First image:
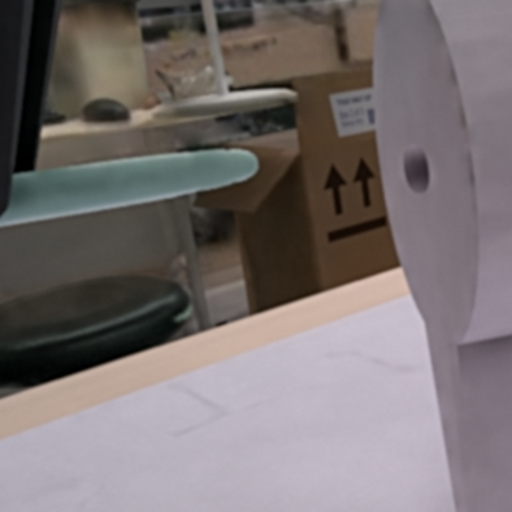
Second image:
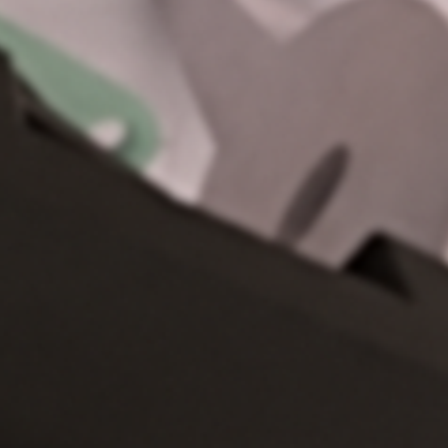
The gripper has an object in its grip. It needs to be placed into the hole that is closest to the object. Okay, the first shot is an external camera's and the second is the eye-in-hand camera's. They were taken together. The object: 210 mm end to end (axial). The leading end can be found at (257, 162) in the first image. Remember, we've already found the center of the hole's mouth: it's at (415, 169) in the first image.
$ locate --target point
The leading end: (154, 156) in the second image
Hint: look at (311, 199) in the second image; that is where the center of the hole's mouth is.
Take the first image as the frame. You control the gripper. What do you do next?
Move the object 5.3 mm down in the image and 1.2 mm farther from the camera. Then push it straight in.

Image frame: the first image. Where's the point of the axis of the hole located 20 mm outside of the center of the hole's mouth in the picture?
(312, 184)

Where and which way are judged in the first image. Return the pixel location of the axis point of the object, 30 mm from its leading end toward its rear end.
(85, 188)

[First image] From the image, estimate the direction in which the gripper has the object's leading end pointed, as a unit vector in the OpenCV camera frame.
[0.96, -0.19, 0.20]

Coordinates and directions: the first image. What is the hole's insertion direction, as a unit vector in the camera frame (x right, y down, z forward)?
[0.96, -0.18, 0.22]

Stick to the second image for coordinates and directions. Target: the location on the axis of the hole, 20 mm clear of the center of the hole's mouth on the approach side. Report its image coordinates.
(203, 153)

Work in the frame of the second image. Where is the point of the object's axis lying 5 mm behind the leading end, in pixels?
(124, 143)

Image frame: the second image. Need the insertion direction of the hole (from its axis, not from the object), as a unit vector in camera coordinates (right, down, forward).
[0.89, 0.36, 0.29]

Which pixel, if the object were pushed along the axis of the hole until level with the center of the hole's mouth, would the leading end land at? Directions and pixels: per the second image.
(319, 224)

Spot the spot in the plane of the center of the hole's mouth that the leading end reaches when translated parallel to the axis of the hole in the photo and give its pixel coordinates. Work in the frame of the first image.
(413, 140)

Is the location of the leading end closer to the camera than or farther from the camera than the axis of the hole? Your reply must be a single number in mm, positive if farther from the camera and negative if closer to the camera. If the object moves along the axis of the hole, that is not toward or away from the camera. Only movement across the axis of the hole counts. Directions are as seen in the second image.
-4.6

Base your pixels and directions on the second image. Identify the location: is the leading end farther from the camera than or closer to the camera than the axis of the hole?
closer
